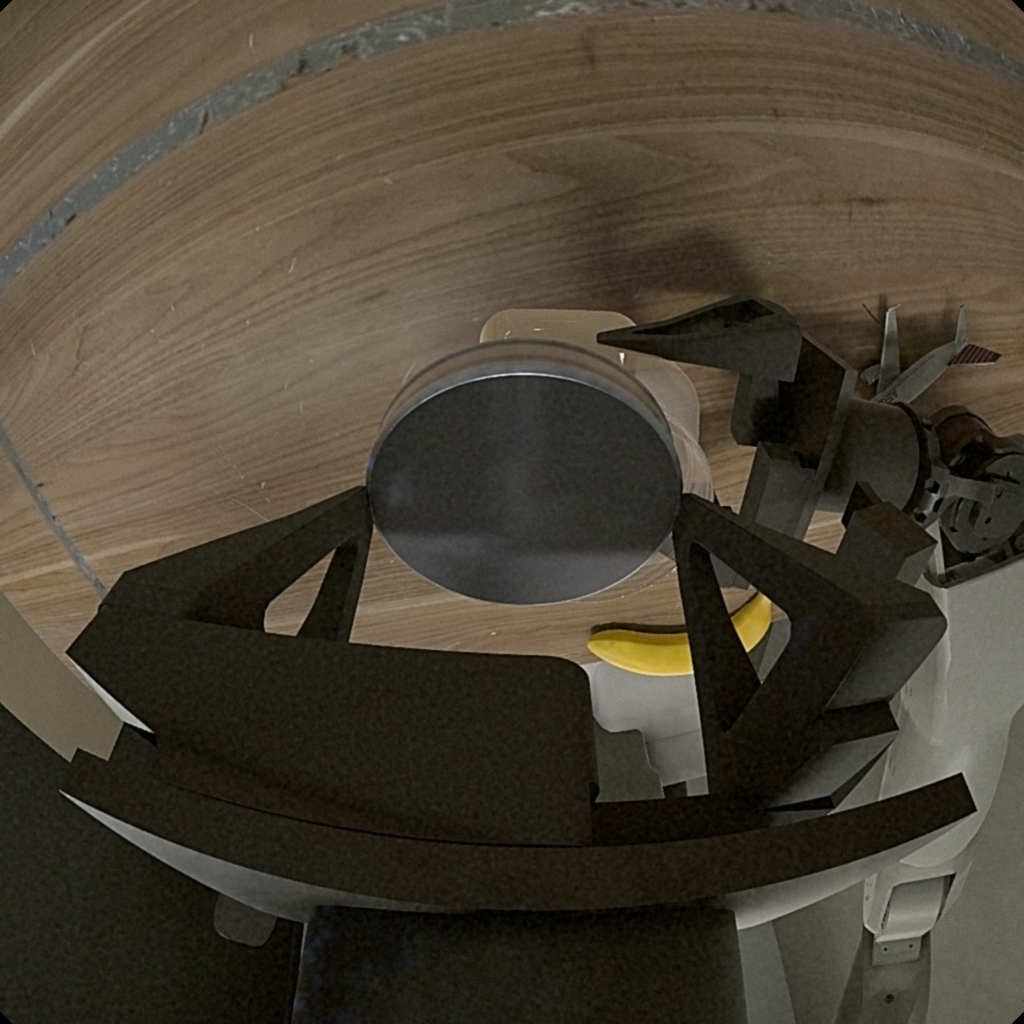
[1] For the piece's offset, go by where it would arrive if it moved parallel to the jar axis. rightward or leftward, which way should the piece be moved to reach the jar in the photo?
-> rightward
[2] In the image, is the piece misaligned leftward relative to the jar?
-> Yes
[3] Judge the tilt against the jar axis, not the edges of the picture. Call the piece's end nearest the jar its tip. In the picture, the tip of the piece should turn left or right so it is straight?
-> left
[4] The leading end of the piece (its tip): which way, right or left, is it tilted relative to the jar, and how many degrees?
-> Right, 6°
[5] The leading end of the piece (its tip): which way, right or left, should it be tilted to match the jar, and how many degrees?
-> Left, 6°
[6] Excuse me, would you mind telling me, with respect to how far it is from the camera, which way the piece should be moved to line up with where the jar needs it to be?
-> Farther from the camera
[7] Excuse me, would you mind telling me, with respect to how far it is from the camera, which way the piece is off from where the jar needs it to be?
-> Too near the camera
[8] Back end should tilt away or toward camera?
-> toward
